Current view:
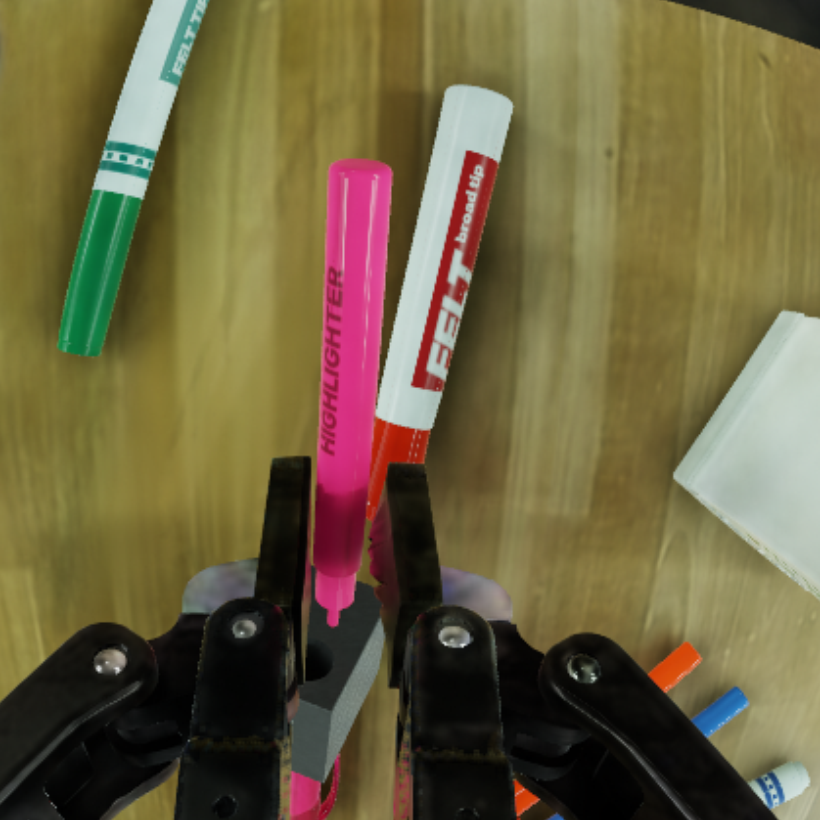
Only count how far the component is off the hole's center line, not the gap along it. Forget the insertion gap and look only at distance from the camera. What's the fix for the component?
Move it toward the camera.
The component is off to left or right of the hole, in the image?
Right
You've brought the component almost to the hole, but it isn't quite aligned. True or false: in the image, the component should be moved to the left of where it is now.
True
